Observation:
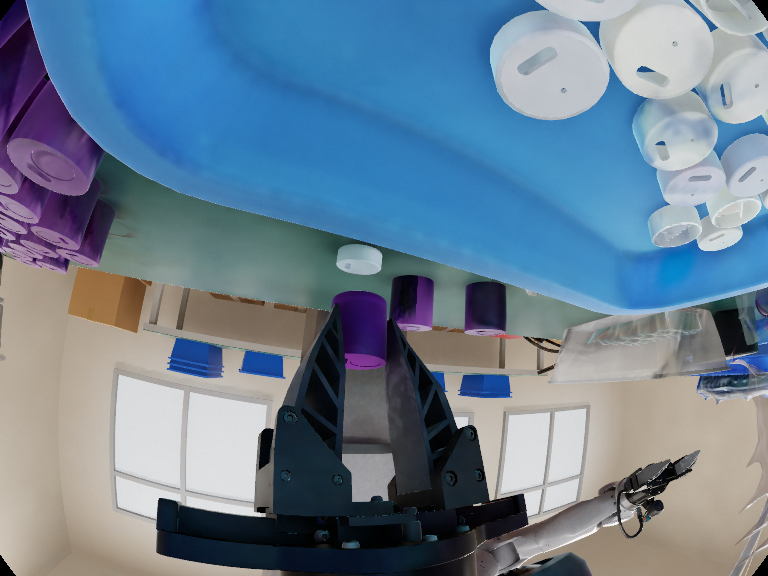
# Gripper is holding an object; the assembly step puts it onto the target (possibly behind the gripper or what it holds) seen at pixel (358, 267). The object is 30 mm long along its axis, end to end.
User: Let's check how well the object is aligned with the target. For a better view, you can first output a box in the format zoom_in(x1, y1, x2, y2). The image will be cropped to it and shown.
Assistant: zoom_in(270, 220, 450, 400)
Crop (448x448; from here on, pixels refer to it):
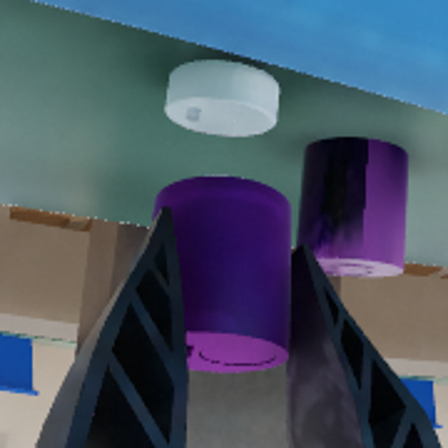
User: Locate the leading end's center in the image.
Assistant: (222, 207)
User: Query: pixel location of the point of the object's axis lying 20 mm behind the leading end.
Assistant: (217, 302)
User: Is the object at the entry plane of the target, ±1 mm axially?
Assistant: no
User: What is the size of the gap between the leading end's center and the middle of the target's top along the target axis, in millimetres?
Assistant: 18.4
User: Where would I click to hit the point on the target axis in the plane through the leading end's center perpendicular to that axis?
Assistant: (210, 206)
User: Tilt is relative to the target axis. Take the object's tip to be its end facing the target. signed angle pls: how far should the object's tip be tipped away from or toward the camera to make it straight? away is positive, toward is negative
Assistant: -13.2°
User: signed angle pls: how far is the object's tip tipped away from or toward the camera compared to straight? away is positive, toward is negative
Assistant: +13.2°
